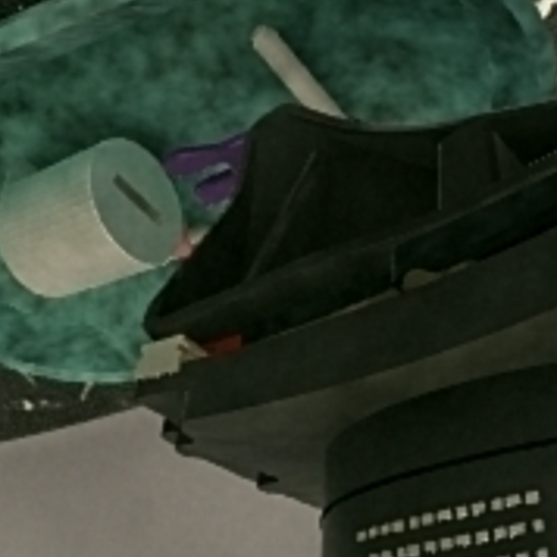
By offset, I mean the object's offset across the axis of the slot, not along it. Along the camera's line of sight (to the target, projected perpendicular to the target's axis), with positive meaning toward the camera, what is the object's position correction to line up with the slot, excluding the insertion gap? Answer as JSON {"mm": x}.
{"mm": -7}
